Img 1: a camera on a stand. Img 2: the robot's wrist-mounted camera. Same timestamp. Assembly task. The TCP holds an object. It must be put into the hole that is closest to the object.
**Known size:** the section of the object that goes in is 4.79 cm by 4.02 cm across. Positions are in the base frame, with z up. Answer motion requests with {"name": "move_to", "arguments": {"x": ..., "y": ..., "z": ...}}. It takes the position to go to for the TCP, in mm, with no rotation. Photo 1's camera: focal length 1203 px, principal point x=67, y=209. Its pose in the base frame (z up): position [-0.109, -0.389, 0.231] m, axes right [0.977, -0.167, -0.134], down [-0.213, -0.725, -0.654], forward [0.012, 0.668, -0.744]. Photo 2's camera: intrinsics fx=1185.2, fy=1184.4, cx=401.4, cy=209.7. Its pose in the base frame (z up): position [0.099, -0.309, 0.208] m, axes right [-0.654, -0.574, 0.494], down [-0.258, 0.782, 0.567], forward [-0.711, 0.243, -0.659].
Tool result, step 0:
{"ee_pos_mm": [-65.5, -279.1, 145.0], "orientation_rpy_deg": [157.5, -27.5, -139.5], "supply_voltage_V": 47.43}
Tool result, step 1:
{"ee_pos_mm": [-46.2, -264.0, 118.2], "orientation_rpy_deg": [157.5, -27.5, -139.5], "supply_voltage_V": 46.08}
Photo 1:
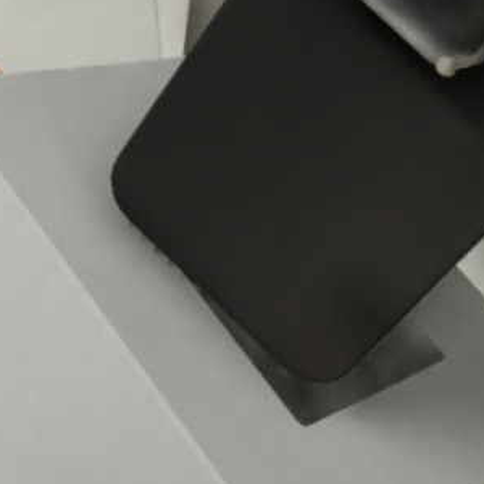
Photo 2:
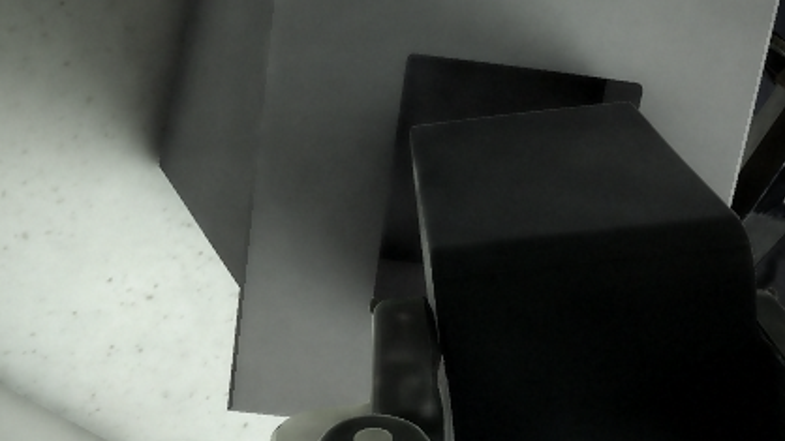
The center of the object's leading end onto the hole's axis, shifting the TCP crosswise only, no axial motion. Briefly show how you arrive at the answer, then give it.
Now at [-46.2, -264.0, 118.2]
Move by [4.8, -1.2, -3.4]
x: -46.2 + 4.8 = -41.4
y: -264.0 - 1.2 = -265.2
z: 118.2 - 3.4 = 114.8
Answer: {"name": "move_to", "arguments": {"x": -41.4, "y": -265.2, "z": 114.8}}
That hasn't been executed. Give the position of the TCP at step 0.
[-65.5, -279.1, 145.0]
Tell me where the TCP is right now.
[-46.2, -264.0, 118.2]
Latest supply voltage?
46.08 V
